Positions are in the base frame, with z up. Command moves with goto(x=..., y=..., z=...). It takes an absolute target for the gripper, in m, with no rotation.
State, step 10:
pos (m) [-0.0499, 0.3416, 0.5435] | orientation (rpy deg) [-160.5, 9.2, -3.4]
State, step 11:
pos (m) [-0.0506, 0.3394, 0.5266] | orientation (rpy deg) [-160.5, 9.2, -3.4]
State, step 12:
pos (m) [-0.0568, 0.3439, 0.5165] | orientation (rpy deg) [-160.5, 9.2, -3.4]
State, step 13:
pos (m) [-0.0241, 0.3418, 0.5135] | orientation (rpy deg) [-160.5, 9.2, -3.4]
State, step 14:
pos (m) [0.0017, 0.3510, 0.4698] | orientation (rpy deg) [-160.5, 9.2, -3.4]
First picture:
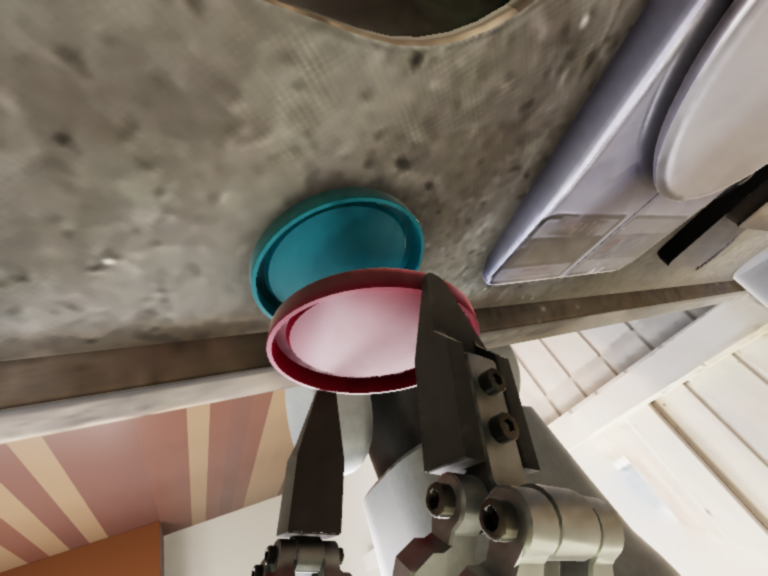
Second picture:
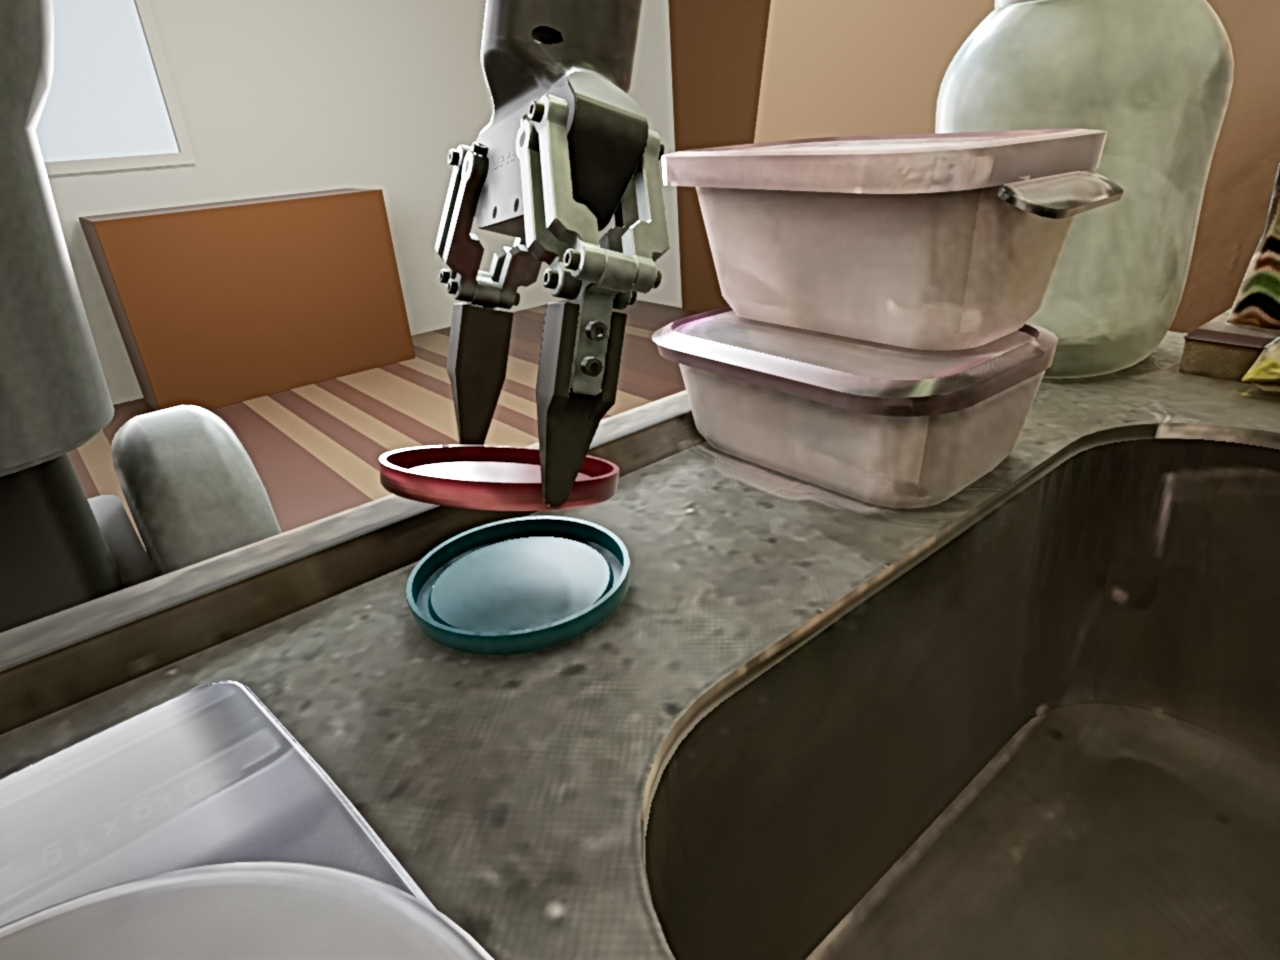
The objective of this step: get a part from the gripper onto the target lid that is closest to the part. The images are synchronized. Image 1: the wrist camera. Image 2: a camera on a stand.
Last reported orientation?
[-160.5, 9.2, -3.4]

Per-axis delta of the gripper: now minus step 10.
[0.0516, 0.0094, -0.0737]
